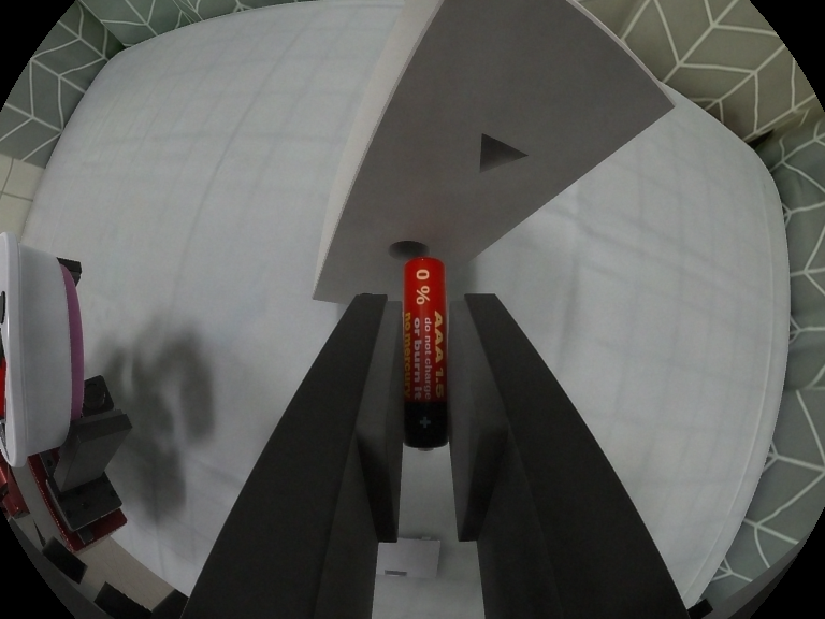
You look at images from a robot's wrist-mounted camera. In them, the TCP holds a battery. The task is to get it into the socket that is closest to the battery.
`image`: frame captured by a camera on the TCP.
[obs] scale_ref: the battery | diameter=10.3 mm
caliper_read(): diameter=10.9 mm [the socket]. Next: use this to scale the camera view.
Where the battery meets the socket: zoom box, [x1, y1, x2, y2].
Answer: [280, 200, 530, 450]
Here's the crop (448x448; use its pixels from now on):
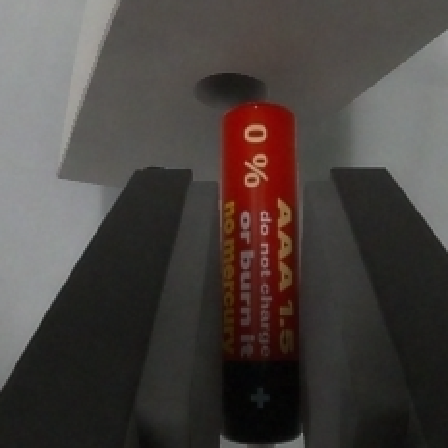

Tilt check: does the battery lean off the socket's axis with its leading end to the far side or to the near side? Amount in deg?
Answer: Near side, 2°
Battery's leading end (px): [259, 114]
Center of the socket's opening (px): [231, 92]
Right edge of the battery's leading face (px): [295, 114]
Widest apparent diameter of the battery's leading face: 74 px
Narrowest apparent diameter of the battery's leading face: 31 px
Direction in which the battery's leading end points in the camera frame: [0.00, -0.96, 0.28]
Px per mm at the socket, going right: 7.1
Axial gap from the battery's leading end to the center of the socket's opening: 3.3 mm
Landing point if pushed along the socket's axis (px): [259, 93]
